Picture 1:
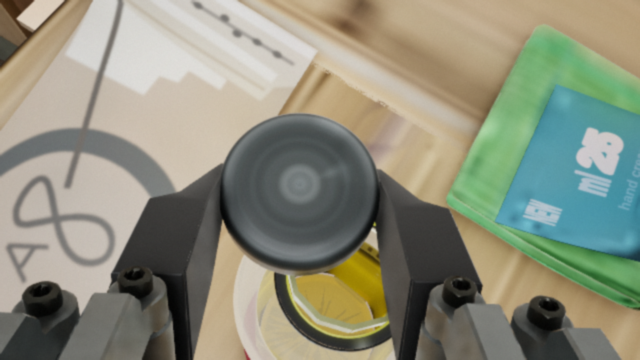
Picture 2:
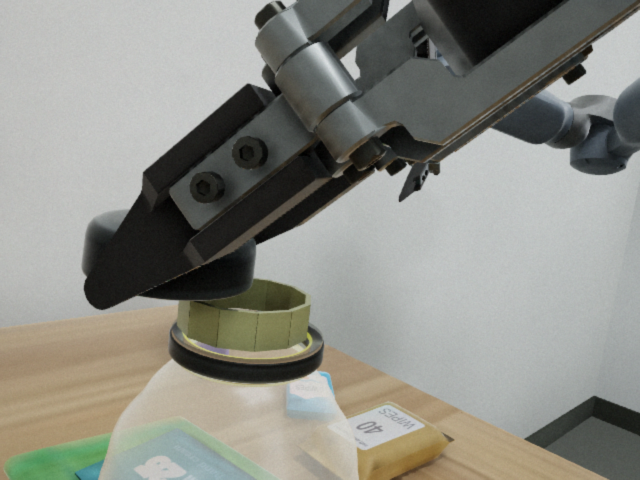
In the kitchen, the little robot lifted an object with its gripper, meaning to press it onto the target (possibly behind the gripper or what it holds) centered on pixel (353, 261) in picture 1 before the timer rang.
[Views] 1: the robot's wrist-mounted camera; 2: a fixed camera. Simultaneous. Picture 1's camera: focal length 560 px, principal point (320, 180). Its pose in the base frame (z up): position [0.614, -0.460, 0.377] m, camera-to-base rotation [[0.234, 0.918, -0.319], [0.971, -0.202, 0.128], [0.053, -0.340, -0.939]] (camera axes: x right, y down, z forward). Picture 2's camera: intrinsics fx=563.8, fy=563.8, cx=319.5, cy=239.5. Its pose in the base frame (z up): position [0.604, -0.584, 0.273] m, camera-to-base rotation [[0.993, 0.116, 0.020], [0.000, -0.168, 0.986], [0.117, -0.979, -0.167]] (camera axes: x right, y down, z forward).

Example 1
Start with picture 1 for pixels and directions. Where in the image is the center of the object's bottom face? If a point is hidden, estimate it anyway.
(299, 198)
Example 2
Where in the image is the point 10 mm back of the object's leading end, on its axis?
(299, 187)
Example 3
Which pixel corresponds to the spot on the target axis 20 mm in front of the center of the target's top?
(362, 243)
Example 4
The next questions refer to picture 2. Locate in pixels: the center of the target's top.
(247, 292)
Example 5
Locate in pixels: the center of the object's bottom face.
(170, 274)
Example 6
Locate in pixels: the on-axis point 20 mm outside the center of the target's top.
(254, 219)
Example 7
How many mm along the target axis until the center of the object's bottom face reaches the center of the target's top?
5.3 mm
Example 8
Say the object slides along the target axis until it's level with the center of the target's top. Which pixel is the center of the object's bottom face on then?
(168, 295)
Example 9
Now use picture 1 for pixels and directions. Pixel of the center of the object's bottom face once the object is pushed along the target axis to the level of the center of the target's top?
(299, 204)
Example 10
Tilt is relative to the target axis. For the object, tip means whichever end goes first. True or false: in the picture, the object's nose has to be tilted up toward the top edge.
False
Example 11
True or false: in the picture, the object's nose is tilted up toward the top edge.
True
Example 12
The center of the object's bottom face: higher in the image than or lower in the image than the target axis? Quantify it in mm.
15.5 mm higher
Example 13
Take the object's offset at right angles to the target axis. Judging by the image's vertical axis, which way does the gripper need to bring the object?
Down
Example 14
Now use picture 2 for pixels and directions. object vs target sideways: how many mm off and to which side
20.0 mm, left
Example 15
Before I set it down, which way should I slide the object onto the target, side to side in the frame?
Right
